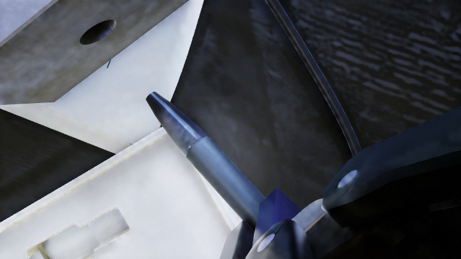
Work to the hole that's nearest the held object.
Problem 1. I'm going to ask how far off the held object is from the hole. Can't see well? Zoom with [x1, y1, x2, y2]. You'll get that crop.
[60, 0, 310, 250]
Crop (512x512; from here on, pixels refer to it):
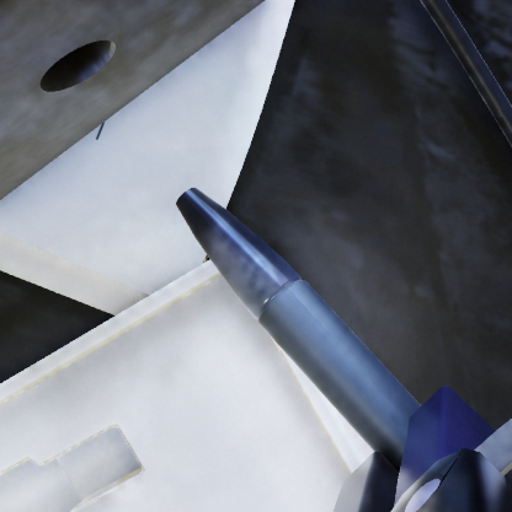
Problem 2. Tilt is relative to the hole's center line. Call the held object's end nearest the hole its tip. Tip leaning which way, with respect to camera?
Away from the camera.
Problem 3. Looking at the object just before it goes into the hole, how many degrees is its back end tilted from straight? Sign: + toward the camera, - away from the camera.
+12.6°
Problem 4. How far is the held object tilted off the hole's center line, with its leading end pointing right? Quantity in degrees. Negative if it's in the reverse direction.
-7.4
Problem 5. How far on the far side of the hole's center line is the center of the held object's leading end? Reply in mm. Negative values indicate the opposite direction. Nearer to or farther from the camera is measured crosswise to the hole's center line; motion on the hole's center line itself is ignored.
1
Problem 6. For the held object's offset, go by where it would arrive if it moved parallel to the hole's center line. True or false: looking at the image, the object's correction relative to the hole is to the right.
False
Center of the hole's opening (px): [78, 66]
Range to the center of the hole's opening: 13.5 cm
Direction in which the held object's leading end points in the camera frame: [-0.67, -0.71, 0.19]
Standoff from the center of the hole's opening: 25 mm
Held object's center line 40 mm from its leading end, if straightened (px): [336, 415]
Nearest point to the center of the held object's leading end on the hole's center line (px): [172, 204]
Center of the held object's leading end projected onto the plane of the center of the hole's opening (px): [93, 60]
